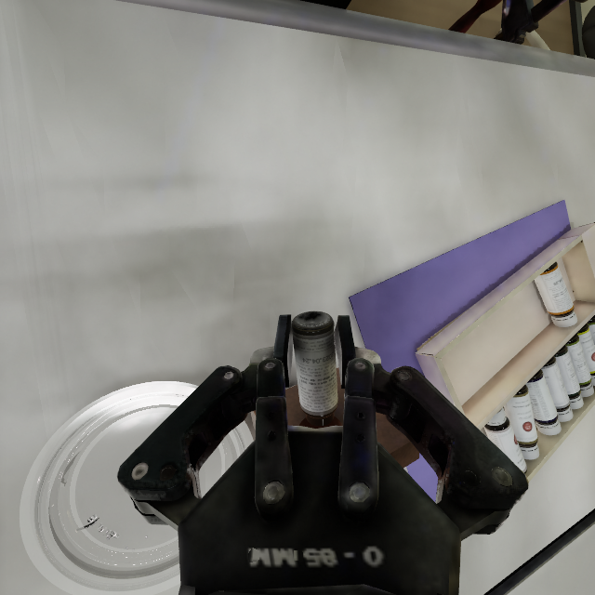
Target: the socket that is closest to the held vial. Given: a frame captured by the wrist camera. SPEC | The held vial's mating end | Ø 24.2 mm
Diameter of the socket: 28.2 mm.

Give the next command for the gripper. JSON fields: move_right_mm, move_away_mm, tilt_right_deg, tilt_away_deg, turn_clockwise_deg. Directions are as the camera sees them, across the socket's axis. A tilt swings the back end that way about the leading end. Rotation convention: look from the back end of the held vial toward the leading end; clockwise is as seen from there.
{"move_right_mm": -0.6, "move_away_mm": -7.6, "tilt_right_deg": 0, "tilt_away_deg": 0, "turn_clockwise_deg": 0}
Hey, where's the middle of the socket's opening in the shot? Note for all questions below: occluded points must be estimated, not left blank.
[320, 429]
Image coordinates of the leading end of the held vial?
[320, 415]
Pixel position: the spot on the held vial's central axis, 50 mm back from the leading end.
[314, 349]
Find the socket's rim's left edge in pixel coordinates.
[298, 430]
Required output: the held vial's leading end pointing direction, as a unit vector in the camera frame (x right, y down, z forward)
[0.09, 0.92, 0.38]
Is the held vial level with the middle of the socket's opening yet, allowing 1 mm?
no
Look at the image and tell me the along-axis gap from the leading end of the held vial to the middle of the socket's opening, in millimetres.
3.8 mm
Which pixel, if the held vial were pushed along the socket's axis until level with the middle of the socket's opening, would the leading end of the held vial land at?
[320, 420]
